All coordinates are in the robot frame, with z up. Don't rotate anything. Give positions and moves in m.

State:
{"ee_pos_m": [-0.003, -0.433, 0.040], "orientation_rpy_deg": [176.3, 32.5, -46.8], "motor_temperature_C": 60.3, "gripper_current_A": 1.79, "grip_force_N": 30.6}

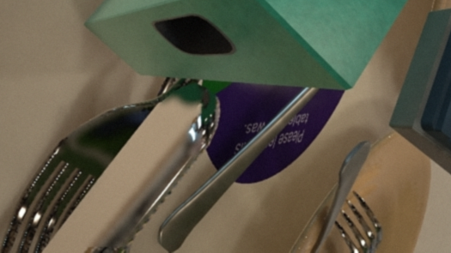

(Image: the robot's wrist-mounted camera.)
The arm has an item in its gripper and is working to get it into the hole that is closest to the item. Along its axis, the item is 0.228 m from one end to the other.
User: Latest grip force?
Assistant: 30.6 N
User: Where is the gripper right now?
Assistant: [-0.003, -0.433, 0.040]
